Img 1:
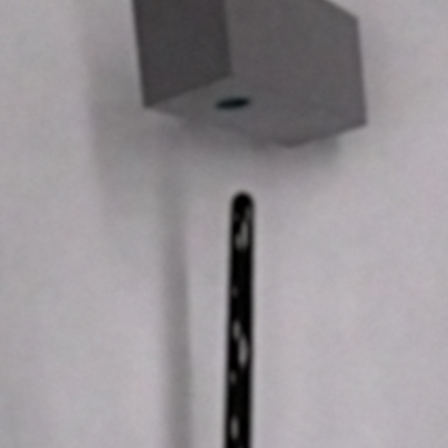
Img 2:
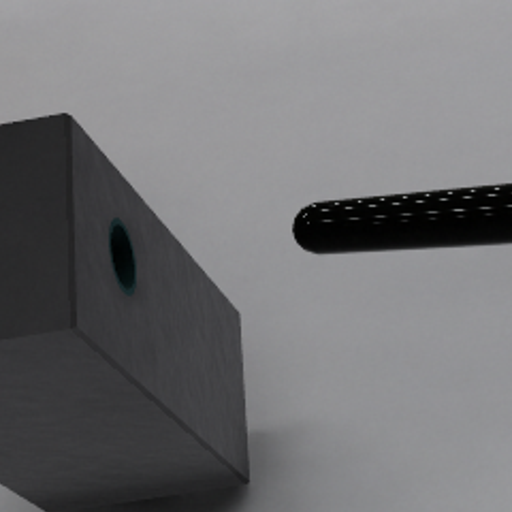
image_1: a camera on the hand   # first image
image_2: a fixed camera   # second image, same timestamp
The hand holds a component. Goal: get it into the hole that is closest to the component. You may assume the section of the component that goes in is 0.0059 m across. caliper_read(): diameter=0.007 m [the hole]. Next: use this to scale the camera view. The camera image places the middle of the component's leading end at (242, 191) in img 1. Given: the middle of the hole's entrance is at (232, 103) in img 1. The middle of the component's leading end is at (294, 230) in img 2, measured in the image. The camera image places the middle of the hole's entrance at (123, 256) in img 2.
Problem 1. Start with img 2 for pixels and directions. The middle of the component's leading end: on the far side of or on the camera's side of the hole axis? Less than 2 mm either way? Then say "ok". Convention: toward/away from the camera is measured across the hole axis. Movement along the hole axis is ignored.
ok
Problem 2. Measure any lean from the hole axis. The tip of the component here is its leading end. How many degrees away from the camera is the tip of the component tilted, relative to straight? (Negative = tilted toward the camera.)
5°
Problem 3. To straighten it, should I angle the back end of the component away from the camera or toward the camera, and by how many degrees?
Away from the camera, 5 degrees
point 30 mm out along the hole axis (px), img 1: (246, 242)
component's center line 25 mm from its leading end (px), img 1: (240, 306)
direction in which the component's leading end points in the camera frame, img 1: [0.01, -1.00, -0.09]
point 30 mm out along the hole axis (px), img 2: (396, 211)
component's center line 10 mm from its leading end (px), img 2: (385, 223)
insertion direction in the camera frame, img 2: [-0.98, 0.15, 0.13]
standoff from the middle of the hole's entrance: 0.0188 m
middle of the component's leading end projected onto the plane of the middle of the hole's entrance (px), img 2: (124, 258)
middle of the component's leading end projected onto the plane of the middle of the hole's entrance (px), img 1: (233, 104)
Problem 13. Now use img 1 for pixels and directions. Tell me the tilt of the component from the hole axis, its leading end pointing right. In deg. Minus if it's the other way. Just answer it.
+7
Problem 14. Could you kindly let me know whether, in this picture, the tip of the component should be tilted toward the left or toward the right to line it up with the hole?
The tip should be tilted toward the left.
